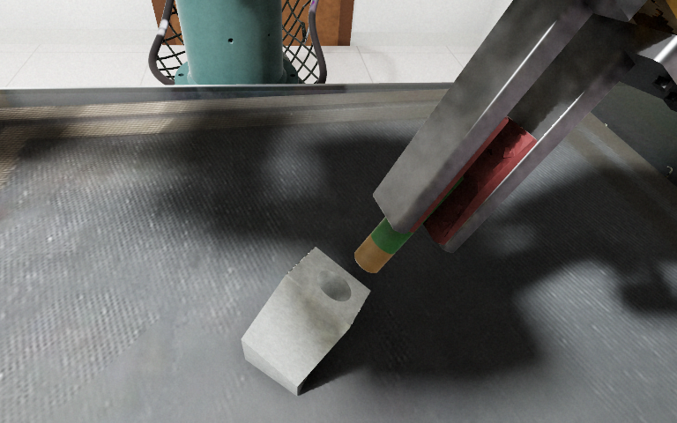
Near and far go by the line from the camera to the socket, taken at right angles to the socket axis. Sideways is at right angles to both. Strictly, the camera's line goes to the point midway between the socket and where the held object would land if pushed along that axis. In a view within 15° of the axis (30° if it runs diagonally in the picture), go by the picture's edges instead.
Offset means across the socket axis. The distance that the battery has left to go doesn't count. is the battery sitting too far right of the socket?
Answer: yes

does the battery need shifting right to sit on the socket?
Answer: no

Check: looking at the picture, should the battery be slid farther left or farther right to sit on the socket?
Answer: Farther left

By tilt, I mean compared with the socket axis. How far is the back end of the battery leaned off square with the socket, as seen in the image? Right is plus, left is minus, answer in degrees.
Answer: 2°
